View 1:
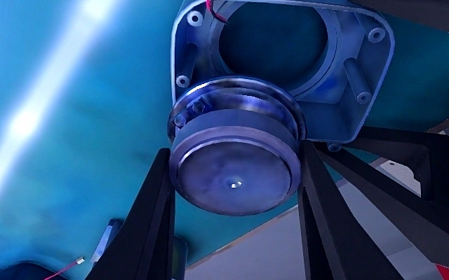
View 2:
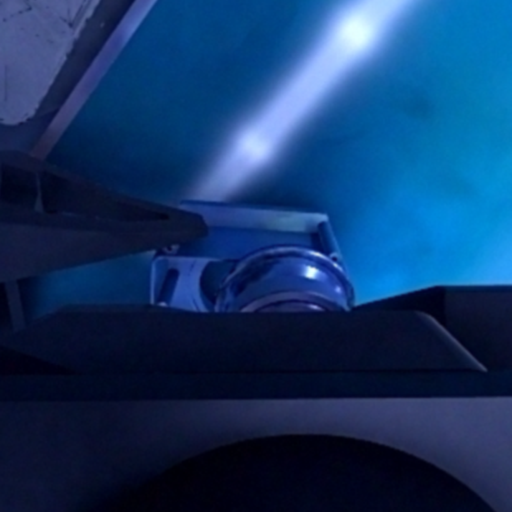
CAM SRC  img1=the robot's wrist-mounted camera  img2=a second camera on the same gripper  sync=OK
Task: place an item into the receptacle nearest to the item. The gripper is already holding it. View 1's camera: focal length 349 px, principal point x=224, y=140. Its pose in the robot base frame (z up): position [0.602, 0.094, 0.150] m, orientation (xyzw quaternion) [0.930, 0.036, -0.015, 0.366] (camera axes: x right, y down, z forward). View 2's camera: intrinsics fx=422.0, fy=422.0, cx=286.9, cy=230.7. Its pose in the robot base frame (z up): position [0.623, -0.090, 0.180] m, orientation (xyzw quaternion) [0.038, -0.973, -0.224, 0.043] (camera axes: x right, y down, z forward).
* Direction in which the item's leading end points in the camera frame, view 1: [0.06, -0.68, 0.73]
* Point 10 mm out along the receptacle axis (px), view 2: x=247, y=337
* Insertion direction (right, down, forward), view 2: [-0.07, -0.44, 0.90]
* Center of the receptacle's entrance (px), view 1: x=275, y=78
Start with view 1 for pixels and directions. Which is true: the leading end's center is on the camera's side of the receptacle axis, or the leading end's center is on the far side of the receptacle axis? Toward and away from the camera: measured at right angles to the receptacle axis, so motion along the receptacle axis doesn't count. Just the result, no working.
Far side
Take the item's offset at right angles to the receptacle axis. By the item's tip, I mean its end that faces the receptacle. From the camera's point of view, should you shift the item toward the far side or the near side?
The near side
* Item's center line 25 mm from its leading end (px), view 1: x=233, y=180
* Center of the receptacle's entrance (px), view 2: x=248, y=321
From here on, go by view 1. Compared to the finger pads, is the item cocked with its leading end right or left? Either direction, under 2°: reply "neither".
Right
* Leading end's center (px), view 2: x=284, y=304
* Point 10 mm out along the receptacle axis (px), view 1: x=277, y=94
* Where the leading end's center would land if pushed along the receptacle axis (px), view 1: x=237, y=112
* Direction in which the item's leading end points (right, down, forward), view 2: [-0.07, -0.44, 0.89]
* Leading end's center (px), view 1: x=236, y=131
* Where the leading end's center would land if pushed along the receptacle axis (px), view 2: x=282, y=287
